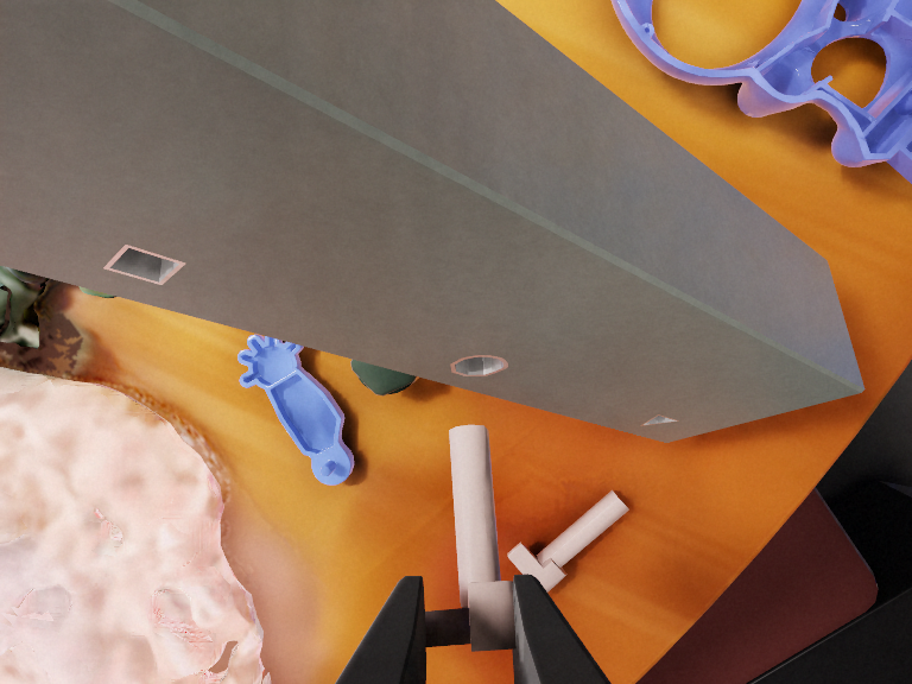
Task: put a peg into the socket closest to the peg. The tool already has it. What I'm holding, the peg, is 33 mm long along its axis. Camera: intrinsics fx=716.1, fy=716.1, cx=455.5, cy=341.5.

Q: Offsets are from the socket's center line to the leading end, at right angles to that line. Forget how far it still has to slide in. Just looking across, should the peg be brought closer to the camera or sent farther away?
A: closer
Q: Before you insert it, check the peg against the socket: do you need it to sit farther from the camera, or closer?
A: Closer
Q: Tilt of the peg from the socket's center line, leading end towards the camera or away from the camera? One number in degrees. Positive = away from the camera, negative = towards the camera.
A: 0
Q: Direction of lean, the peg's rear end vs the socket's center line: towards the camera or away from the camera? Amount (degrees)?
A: 0°
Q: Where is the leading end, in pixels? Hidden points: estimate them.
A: (468, 430)
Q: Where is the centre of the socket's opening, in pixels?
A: (478, 366)
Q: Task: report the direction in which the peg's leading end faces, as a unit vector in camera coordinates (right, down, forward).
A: [-0.06, -0.92, 0.39]
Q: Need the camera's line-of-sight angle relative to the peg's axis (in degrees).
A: 74°
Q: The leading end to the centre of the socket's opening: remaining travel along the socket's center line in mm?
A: 9.5 mm
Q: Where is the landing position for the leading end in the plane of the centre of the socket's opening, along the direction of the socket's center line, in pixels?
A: (465, 374)
